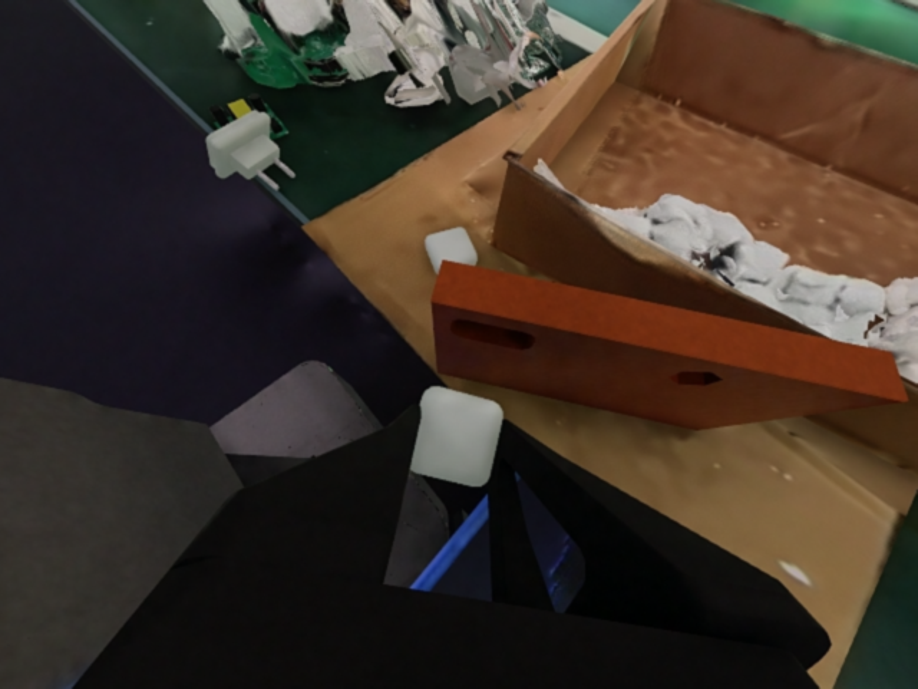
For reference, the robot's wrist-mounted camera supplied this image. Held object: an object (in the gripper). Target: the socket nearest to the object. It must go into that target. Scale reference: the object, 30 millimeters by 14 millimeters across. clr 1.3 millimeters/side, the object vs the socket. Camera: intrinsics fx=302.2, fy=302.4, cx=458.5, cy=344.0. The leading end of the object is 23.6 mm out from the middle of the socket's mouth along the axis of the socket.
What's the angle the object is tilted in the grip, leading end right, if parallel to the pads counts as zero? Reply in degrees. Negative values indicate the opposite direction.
+1
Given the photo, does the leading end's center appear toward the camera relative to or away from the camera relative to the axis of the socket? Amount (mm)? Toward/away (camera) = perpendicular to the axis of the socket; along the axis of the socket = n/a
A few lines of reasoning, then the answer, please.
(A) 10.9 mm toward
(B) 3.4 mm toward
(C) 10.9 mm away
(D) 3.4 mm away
Leading end at (465, 393), socket at (491, 335)
Gap along the axis ≈ 23.6 mm
Pushed straight in, it lands at (477, 336)
Its miss has a component of 3.6 px away from the camera
Scale that way ≈ 1.06 px/mm
Offset = 3.6 / 1.06 = 3.4 mm
Answer: D
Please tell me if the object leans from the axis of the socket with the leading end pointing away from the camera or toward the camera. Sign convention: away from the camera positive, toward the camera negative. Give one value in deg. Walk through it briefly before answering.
If it were straight, the object would be seen about 77° from end-on
It's seen about 88° from end-on
Its rear end leans 88 - 77 = 11° away from the camera, so its leading end points toward the camera
Answer: -11
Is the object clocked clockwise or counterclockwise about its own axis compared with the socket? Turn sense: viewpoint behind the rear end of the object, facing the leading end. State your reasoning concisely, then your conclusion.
Across its leading end, its midline runs from (430, 384) to (499, 403)
Matched to the socket, that would run from (430, 384) to (501, 403)
So it's rolled about 9° clockwise
Answer: clockwise
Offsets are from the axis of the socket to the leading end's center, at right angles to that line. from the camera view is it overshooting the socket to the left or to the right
to the left
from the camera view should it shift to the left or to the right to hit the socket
to the right
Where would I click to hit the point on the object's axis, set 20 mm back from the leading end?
(451, 449)
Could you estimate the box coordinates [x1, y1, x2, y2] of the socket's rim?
[450, 319, 535, 349]
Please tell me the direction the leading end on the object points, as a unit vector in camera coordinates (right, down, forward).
[0.25, -0.95, 0.19]
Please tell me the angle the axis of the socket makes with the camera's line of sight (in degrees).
65
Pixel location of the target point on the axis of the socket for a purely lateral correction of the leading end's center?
(480, 394)
